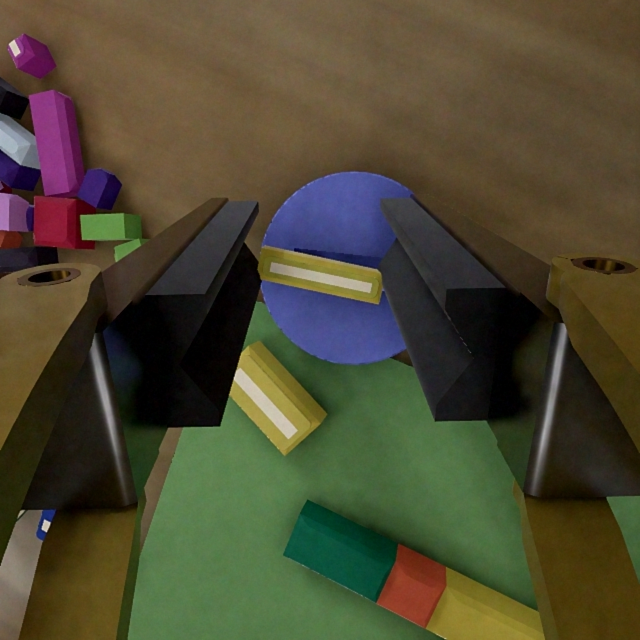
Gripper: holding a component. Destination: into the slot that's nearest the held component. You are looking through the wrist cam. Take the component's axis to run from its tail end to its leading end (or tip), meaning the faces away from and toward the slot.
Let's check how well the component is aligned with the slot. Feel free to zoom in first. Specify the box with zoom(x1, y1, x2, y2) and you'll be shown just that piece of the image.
zoom(170, 180, 440, 450)
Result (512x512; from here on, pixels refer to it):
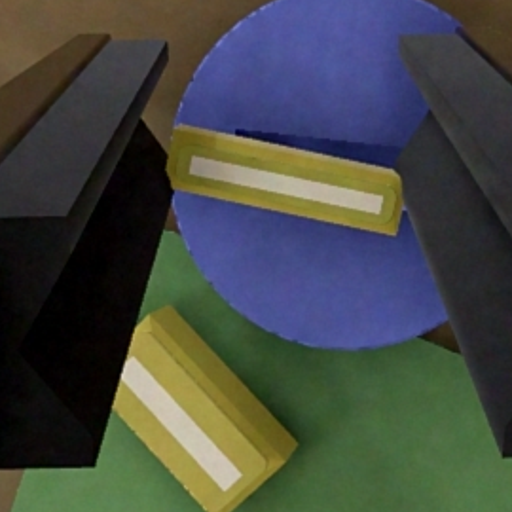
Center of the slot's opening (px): (340, 171)
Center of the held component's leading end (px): (285, 174)
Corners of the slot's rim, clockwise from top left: (235, 128), (458, 153), (449, 216), (229, 188)
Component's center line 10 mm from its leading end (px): (286, 183)
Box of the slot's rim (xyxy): [229, 128, 458, 216]
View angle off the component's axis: 7°

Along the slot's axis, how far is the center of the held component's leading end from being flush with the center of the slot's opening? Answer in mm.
Unclear when looking along the axis: roughly 3 to 18 mm. A side view would help.
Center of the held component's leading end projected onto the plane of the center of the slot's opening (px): (293, 173)

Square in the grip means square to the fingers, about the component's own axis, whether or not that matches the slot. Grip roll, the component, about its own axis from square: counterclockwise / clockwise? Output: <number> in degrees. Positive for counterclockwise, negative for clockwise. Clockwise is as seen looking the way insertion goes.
-13

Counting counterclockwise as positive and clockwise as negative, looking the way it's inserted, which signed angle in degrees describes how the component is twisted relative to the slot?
-6°

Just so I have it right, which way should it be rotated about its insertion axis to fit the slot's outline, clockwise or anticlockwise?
Anticlockwise

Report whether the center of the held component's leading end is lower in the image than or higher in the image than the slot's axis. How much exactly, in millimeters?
Lower, 0.4 mm

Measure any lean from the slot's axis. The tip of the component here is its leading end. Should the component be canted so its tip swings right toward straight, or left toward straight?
Right

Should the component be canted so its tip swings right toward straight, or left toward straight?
Right

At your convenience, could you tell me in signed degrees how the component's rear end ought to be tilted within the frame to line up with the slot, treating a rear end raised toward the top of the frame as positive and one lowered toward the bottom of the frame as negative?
+5°

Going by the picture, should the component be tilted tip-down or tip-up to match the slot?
tip-down
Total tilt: 15°
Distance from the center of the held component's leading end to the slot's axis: 7.0 mm
